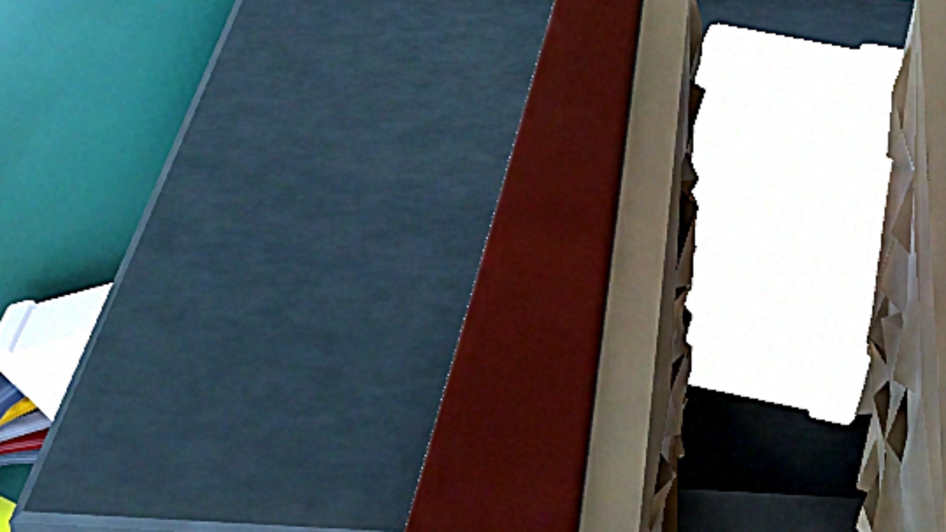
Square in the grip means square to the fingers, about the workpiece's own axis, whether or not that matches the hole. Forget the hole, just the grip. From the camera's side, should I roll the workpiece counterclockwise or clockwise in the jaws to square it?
counterclockwise
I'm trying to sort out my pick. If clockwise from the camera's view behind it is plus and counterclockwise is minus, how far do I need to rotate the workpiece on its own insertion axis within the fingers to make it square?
-11.4°
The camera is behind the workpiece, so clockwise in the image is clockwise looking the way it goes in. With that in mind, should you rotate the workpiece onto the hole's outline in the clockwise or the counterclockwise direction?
Rotate it in the counterclockwise direction.
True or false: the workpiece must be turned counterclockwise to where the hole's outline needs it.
True
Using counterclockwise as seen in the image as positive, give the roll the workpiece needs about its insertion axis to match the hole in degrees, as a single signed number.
11.2
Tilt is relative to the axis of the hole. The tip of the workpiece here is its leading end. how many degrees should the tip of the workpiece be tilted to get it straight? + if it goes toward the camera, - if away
+4.4°
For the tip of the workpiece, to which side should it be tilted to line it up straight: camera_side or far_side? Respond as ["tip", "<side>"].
["tip", "camera_side"]
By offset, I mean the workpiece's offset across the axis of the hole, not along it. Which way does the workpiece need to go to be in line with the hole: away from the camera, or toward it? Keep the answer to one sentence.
It needs to go toward the camera.
